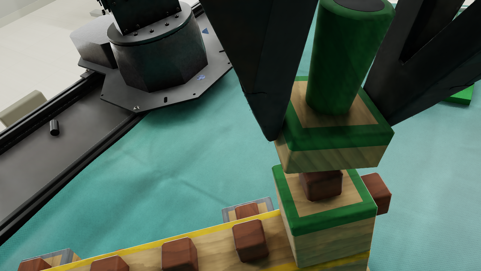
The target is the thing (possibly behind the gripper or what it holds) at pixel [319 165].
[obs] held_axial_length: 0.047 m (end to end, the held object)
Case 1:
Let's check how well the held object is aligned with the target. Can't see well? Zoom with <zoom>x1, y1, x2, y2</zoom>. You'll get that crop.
<zoom>190, 0, 430, 240</zoom>
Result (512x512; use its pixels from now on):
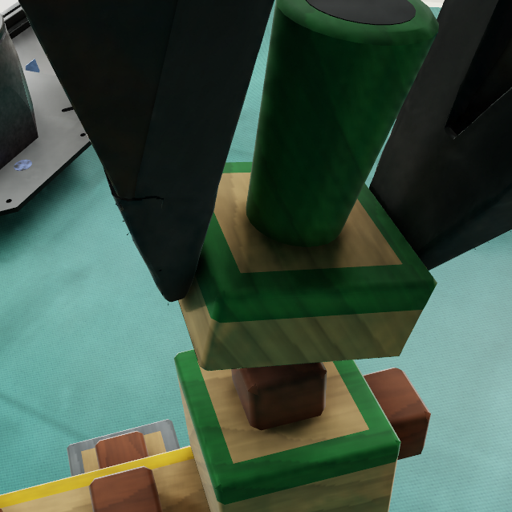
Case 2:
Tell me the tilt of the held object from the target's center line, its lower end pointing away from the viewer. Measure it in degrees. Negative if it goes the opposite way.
-3
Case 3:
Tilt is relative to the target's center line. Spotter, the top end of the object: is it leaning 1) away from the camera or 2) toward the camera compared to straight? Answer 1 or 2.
1
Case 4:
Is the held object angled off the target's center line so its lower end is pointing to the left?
Yes
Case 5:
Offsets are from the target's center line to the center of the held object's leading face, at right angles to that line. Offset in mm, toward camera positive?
-3.5 mm
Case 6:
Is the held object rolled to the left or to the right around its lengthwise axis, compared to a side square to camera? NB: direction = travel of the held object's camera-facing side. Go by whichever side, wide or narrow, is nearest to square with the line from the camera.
Right
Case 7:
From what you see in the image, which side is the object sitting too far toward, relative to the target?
The left
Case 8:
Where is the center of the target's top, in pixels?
(276, 352)
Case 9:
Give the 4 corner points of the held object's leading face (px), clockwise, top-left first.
(155, 237), (324, 230), (403, 360), (200, 376)
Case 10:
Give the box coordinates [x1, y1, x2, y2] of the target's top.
[228, 316, 327, 390]
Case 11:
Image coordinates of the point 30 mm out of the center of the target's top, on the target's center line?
(271, 212)
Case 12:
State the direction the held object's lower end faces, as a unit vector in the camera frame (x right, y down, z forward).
[-0.07, 0.73, 0.68]
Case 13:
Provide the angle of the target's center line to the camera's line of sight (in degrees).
40 degrees
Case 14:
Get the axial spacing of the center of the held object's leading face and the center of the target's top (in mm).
10.2 mm
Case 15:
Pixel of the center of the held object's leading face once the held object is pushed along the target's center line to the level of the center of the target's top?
(271, 336)
